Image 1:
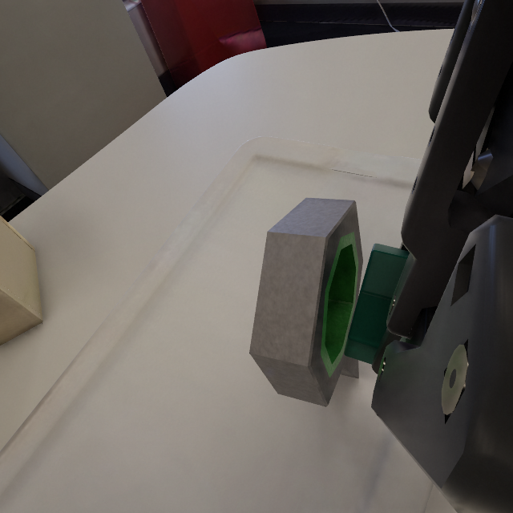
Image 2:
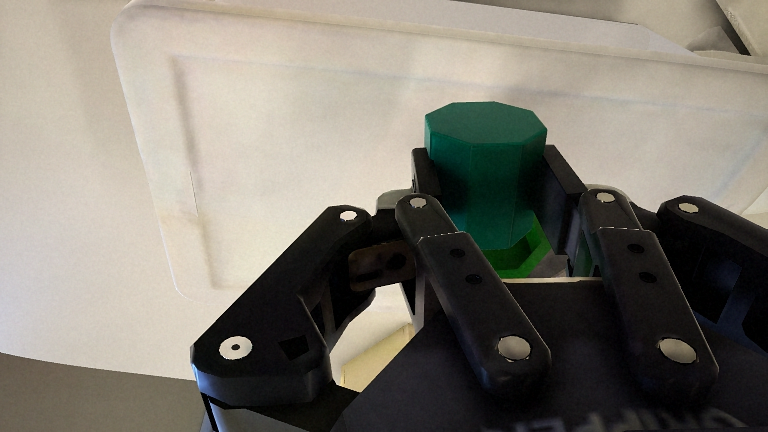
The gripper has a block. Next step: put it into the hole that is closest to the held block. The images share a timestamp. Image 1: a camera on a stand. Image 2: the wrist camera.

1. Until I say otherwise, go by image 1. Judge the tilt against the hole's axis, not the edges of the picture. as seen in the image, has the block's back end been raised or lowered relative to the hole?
it's been lowered.
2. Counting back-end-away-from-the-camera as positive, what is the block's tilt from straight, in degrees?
9 degrees
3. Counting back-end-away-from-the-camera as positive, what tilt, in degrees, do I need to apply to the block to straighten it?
-9 degrees
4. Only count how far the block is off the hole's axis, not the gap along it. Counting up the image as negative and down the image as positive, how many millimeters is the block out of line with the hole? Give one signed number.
-3 mm
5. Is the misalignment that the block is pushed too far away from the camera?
Yes
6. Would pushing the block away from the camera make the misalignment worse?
Yes
